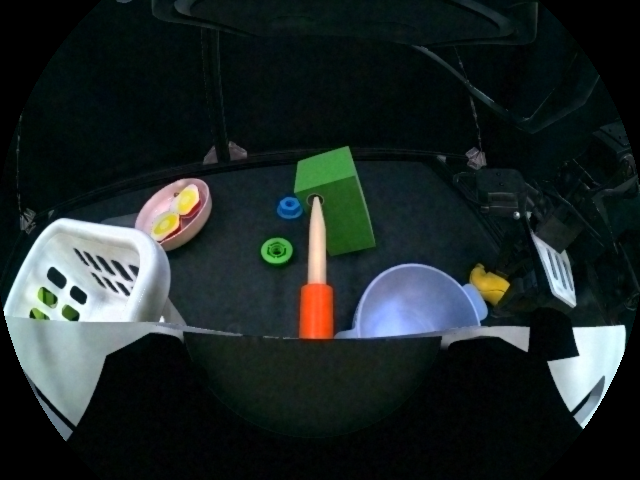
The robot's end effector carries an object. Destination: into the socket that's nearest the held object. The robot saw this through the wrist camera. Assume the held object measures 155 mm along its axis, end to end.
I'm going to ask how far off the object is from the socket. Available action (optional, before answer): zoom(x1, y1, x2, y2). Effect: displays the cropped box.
zoom(260, 160, 360, 260)
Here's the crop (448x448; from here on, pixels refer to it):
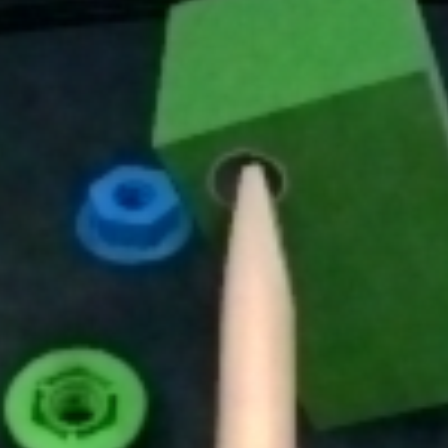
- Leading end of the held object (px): (260, 187)
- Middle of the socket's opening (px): (247, 182)
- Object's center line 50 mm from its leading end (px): (256, 422)
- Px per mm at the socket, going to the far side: 3.9
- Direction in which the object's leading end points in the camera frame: [0.01, -0.83, 0.55]
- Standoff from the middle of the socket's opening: 7 mm
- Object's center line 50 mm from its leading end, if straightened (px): (260, 406)
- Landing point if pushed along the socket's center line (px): (259, 163)
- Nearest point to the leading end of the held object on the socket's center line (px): (247, 205)
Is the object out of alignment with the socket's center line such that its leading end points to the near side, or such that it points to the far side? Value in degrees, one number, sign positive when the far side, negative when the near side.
-5
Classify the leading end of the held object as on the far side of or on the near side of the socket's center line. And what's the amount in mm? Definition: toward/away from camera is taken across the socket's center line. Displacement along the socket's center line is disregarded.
Near side, 5 mm
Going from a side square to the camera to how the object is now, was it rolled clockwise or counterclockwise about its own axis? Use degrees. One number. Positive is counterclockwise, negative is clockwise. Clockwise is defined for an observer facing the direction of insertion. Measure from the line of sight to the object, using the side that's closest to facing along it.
14
